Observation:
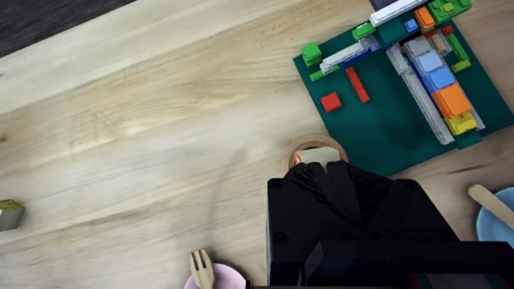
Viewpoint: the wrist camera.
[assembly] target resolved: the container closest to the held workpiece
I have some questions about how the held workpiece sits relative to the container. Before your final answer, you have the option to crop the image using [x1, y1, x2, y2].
[250, 120, 360, 230]
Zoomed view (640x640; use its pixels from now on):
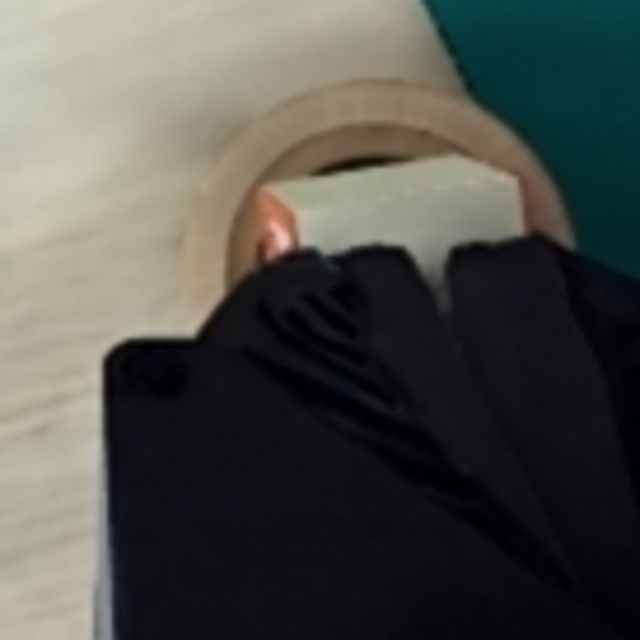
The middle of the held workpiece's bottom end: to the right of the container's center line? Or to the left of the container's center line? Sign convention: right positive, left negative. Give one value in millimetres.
-0.1
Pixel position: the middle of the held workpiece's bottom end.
(373, 267)
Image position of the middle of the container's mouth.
(374, 269)
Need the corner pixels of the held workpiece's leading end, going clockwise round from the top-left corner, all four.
(256, 185), (463, 153), (489, 347), (284, 379)
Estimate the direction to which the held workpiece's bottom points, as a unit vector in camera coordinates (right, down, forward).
[-0.01, -0.09, 1.00]
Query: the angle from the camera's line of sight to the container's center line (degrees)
1.8°
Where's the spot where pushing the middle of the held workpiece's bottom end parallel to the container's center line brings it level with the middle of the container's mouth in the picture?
(374, 269)
